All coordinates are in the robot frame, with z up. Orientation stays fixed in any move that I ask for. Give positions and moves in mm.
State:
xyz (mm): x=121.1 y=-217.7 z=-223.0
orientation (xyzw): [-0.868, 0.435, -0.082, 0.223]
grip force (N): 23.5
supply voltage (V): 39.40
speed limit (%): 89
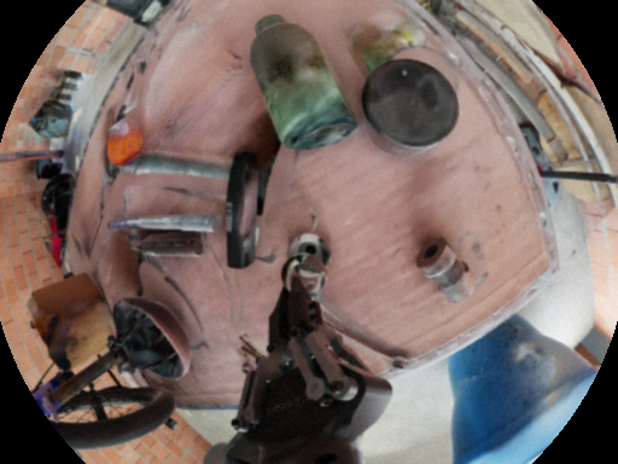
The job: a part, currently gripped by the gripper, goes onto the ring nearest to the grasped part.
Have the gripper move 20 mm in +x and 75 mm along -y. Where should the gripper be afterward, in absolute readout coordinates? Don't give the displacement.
x=141.1 y=-292.7 z=-223.0
